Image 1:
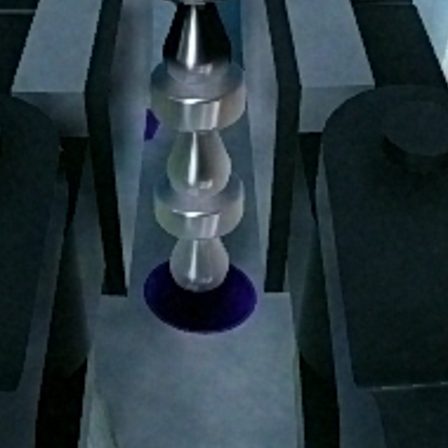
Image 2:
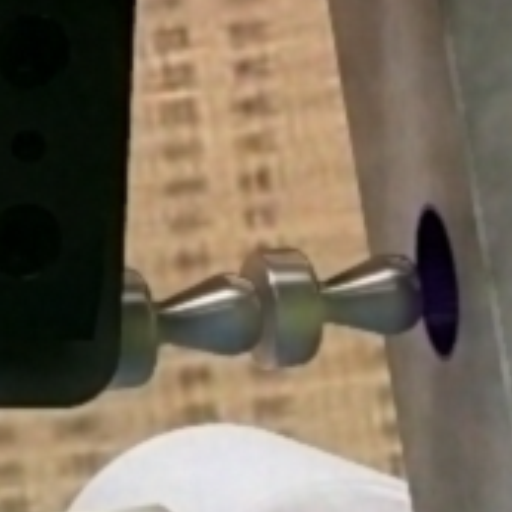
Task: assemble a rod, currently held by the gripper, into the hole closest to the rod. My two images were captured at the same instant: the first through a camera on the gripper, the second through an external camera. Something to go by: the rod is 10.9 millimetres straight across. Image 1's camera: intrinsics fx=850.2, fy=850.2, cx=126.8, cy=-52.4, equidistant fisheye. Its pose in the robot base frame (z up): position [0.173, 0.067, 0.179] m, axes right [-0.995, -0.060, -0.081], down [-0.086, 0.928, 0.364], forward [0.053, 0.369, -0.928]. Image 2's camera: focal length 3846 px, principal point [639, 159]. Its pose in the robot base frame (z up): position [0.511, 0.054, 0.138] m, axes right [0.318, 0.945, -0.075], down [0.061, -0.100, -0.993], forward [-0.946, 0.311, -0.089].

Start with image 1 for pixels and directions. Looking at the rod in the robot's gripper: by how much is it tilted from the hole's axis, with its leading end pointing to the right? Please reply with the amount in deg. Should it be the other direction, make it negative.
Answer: 6
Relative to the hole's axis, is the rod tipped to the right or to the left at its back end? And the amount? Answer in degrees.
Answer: Left, 6°
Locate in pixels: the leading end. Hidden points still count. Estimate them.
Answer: [199, 277]
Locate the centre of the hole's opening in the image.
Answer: [200, 293]
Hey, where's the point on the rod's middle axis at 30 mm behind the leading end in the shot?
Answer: [197, 84]
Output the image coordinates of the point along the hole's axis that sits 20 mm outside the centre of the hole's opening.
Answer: [218, 175]
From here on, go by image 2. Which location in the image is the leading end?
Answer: [414, 291]
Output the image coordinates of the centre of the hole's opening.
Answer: [436, 282]
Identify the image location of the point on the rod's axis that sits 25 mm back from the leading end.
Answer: [158, 323]
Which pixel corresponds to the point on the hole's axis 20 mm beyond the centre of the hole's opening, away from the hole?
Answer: [227, 306]
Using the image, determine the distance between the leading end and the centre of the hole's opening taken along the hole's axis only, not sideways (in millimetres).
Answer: 2 mm
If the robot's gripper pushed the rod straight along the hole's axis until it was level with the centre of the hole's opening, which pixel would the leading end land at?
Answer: [438, 288]
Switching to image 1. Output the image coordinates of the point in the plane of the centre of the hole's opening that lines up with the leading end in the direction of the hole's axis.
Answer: [197, 290]
